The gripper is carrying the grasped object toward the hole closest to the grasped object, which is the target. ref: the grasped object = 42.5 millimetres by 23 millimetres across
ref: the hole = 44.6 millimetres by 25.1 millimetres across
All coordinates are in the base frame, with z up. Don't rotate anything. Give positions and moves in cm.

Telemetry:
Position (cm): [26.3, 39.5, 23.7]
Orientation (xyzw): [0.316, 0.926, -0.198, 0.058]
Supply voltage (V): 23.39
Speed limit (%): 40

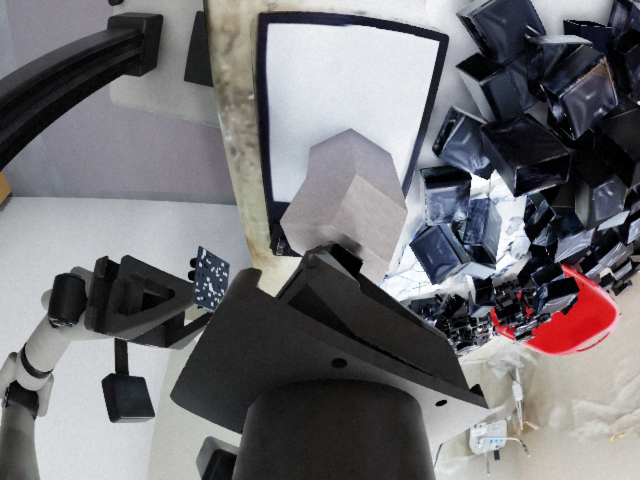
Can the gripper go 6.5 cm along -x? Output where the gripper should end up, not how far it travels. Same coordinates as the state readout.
[19.8, 39.5, 23.7]
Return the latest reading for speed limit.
40%
